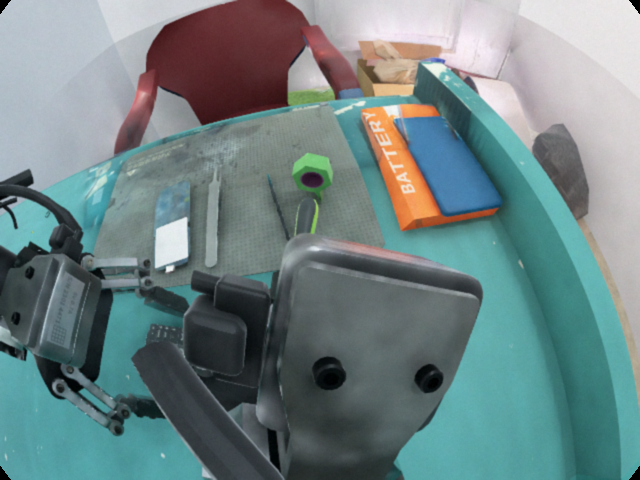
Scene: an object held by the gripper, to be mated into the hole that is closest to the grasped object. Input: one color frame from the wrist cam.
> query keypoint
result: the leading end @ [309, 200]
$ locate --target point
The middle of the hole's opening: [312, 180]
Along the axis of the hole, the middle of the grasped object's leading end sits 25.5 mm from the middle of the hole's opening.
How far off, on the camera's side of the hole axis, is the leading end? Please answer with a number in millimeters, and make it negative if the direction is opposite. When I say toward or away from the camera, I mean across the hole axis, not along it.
0.2
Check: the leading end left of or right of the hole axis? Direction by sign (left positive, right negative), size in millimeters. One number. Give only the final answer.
-0.1
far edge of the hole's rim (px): [311, 187]
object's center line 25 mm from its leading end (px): [306, 224]
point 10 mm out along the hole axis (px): [311, 188]
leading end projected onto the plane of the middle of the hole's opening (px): [312, 180]
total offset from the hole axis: 0.2 mm
